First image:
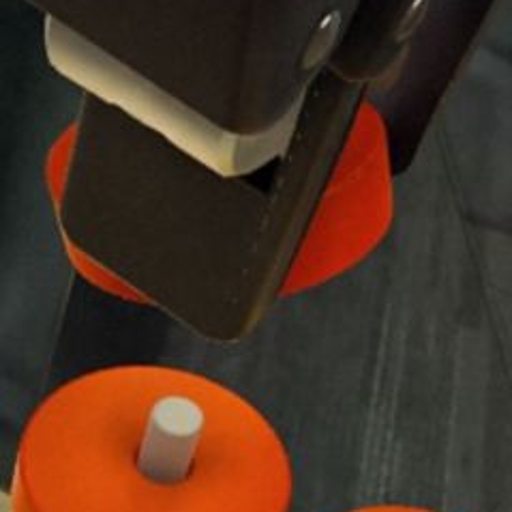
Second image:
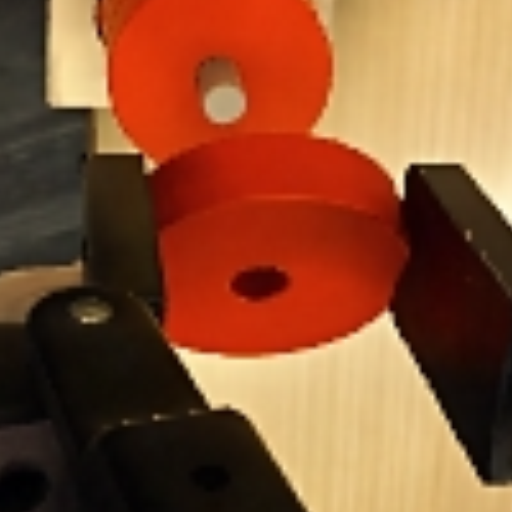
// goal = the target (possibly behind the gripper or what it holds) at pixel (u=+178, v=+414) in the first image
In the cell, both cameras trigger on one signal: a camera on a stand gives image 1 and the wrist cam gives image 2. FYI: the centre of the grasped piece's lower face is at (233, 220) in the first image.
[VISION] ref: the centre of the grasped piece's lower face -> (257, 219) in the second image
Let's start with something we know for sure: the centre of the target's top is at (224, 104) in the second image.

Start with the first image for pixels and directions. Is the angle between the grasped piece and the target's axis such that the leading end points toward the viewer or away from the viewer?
Toward
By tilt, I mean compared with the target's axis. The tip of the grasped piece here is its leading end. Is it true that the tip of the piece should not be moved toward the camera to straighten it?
Yes
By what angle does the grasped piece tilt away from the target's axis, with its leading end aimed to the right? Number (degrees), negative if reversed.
+24
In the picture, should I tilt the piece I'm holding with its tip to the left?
Yes
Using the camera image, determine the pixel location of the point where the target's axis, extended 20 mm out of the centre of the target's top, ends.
(211, 311)
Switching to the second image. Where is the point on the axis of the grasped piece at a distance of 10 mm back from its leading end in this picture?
(265, 284)
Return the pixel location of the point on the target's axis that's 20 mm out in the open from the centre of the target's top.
(241, 163)
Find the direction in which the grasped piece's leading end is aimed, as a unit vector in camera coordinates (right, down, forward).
[-0.04, -0.76, 0.64]
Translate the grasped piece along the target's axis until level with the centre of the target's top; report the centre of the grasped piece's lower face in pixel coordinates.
(226, 108)
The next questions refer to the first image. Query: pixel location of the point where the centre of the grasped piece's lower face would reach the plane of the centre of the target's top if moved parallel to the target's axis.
(173, 413)
